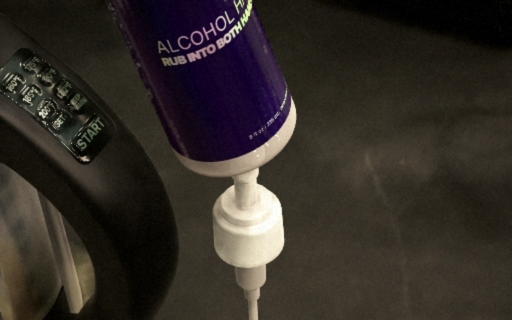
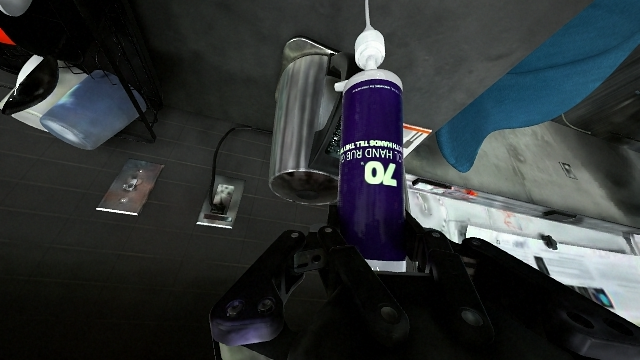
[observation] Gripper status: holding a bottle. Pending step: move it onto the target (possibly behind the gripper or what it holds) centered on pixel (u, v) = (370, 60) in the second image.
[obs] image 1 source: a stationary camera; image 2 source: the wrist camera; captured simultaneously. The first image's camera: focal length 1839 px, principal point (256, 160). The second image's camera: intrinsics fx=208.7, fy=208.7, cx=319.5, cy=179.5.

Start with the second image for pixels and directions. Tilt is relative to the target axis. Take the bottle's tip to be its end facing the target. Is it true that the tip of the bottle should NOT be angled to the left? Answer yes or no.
no
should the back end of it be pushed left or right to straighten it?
right
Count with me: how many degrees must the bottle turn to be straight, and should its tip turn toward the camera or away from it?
14 degrees, away from the camera.
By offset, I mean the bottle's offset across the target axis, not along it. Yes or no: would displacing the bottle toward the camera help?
Yes
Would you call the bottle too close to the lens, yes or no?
No
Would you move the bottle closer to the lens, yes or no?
Yes
